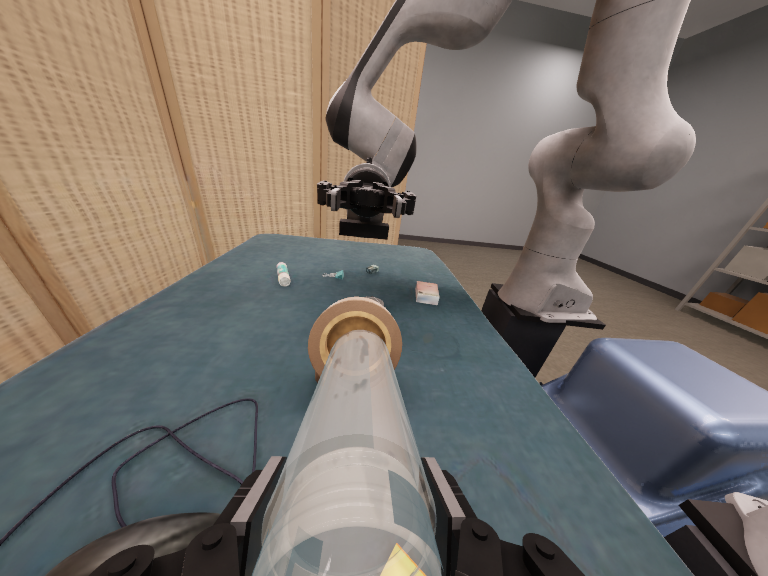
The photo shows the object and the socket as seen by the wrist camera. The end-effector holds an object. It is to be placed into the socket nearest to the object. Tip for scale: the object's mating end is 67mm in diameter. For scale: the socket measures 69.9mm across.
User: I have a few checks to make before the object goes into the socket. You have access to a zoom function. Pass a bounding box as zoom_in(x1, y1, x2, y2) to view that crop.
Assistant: zoom_in(190, 216, 550, 576)
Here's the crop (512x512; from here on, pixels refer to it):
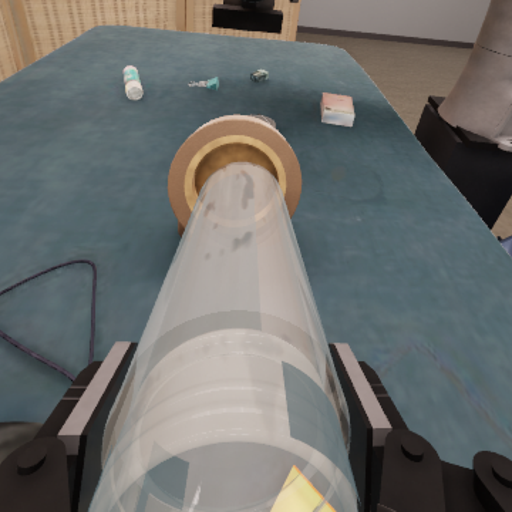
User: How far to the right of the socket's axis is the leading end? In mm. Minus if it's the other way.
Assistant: 5.2
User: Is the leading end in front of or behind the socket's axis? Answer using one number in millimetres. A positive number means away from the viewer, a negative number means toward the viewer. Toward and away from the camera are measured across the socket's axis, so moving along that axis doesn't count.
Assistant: 12.2
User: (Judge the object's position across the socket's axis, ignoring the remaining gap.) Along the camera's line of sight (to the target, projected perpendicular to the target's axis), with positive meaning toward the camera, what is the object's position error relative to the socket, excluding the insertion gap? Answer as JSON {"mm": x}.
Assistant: {"mm": -12.2}
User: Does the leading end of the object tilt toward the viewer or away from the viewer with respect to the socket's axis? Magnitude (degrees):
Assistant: 1 degree toward
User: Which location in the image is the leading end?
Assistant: (241, 201)
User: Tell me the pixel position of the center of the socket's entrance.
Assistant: (236, 185)
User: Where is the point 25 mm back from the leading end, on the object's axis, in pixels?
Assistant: (240, 215)
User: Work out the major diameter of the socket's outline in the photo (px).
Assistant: 87
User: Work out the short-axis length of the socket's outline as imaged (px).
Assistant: 84
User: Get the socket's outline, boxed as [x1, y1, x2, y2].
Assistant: [192, 142, 278, 227]
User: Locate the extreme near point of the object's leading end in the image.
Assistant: (244, 161)
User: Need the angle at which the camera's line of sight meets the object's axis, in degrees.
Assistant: 22
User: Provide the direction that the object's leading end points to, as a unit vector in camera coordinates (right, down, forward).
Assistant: [-0.09, -0.09, 0.99]
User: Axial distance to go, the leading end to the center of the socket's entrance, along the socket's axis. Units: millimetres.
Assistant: Hard to tell at this size: roughly 0 to 27 mm. A closer look would help.
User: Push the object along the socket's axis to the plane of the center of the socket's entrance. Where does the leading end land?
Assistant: (241, 200)
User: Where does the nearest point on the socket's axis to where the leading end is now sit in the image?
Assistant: (235, 186)
